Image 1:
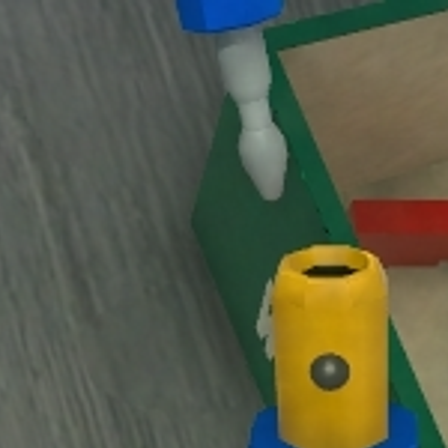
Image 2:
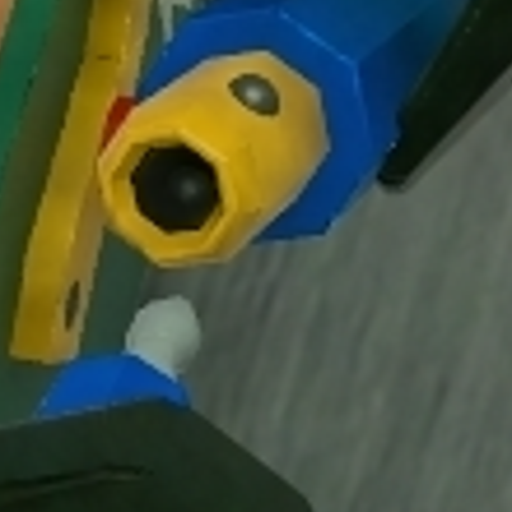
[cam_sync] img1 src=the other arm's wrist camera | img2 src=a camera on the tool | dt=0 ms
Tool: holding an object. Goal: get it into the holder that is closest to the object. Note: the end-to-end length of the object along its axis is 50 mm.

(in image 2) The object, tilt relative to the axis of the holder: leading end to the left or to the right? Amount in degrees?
Left, 7 degrees

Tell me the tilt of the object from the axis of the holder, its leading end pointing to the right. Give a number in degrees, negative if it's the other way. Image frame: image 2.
-7

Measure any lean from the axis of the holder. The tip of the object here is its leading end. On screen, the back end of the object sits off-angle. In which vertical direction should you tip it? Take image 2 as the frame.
Up

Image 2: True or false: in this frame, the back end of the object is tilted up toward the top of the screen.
False

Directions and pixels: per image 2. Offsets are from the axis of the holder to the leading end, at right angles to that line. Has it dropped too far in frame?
Yes

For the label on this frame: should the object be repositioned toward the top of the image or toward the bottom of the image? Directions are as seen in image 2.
Top
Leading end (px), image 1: (273, 199)
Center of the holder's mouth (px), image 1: (330, 263)
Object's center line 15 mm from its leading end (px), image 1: (239, 42)
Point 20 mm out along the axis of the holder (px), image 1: (319, 50)
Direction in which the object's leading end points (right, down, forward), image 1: [0.17, 0.85, 0.50]
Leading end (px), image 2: (179, 307)
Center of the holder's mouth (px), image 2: (167, 193)
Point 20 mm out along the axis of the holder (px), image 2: (55, 294)
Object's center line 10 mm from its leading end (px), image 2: (145, 373)
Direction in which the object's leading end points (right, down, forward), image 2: [0.20, -0.29, 0.94]
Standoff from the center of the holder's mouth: 5 mm
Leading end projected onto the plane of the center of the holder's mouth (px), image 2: (206, 280)
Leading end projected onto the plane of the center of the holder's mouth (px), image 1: (277, 252)

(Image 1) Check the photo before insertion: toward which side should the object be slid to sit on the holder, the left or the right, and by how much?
The right, 5 mm

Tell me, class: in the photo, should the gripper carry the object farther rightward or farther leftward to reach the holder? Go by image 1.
It should carry it farther rightward.
